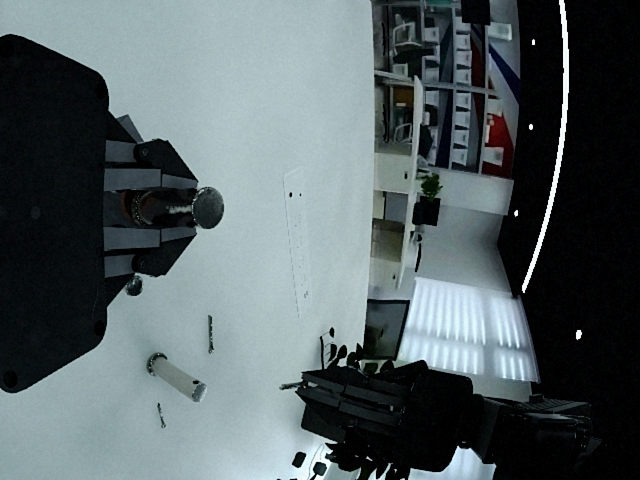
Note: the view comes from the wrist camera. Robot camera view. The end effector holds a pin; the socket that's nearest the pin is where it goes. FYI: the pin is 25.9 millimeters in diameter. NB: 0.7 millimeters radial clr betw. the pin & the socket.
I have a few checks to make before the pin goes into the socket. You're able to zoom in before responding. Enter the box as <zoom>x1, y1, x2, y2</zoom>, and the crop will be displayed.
<zoom>100, 140, 260, 300</zoom>
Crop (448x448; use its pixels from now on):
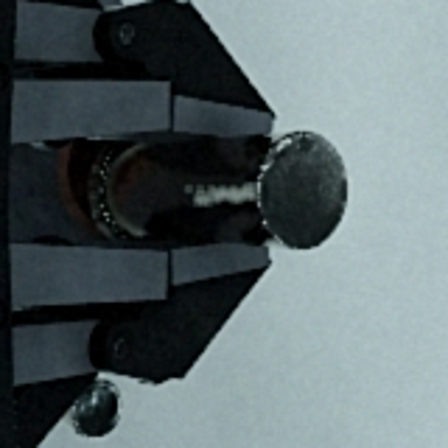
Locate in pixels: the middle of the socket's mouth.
(118, 165)
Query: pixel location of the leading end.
(135, 189)
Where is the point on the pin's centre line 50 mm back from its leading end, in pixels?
(255, 190)
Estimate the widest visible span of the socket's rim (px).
121 px
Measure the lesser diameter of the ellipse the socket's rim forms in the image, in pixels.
96 px
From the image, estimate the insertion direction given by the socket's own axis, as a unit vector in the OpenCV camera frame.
[-0.92, -0.16, 0.37]
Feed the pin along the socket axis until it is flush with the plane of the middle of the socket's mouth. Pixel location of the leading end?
(127, 188)
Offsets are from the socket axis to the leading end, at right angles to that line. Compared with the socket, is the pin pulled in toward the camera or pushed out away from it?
Pushed out
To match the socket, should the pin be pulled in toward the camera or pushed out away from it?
Pulled in
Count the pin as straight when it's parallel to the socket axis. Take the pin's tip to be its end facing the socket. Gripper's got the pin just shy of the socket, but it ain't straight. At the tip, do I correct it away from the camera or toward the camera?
Toward
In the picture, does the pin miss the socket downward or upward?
It misses downward in the picture.
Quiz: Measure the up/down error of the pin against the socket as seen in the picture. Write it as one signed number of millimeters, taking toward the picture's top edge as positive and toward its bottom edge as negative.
-4.7 mm
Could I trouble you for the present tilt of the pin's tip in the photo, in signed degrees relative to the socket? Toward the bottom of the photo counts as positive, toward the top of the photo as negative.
+4.1°
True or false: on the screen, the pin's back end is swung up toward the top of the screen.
True
